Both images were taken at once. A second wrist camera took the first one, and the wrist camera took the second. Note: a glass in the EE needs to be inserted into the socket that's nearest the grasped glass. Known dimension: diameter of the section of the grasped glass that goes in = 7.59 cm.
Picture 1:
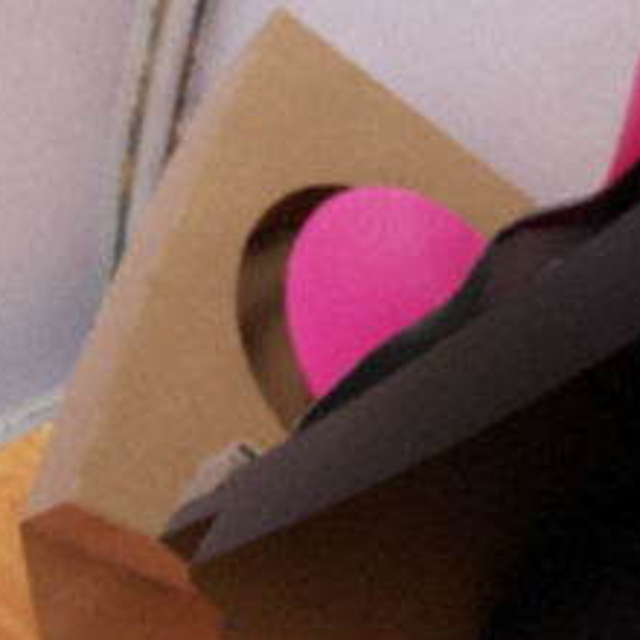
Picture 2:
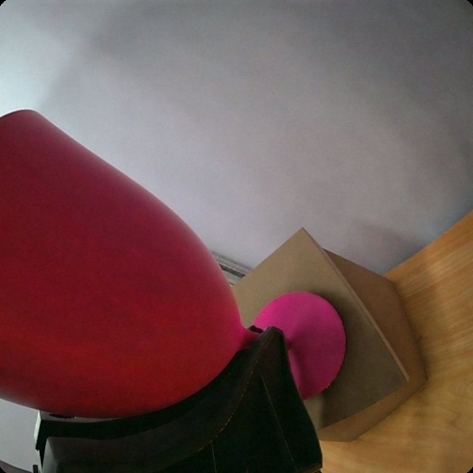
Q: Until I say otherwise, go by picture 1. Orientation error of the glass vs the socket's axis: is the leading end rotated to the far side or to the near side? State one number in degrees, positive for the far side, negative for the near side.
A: 1
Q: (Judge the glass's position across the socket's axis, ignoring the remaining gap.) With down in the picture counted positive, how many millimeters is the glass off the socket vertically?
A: 5 mm
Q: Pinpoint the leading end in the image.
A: (430, 334)
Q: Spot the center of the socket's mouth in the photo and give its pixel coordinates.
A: (388, 333)
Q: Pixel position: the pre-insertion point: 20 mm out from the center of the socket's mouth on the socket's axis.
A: (446, 300)
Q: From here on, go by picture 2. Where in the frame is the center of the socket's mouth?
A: (292, 346)
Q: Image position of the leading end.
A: (291, 346)
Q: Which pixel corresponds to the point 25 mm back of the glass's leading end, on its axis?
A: (269, 343)
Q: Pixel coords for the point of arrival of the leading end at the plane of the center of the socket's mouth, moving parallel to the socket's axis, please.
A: (298, 347)
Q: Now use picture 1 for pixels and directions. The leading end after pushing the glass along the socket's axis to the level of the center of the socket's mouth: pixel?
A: (401, 350)
